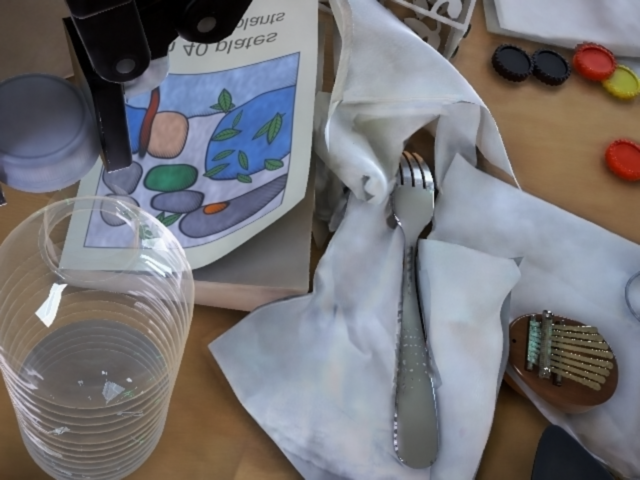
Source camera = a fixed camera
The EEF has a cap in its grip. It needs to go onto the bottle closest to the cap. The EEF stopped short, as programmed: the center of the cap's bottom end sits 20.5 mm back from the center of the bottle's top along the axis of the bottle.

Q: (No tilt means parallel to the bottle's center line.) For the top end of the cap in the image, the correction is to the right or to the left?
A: right
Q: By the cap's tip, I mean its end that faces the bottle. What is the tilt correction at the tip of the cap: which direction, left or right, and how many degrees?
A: Left, 7°
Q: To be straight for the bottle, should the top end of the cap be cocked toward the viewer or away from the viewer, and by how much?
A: Away from the viewer, 2°
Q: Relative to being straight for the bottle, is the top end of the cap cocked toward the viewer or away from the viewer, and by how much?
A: Toward the viewer, 2°
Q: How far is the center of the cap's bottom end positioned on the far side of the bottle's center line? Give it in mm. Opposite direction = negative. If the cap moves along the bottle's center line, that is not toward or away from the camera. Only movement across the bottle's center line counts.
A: 15.9
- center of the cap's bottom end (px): (42, 143)
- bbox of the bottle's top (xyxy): [38, 193, 145, 283]
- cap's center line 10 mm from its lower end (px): (35, 120)
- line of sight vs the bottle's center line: 29°
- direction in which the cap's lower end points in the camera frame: [-0.15, 0.44, 0.89]
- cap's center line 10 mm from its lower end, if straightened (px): (40, 119)
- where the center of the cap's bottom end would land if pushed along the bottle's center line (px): (47, 188)
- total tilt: 7°
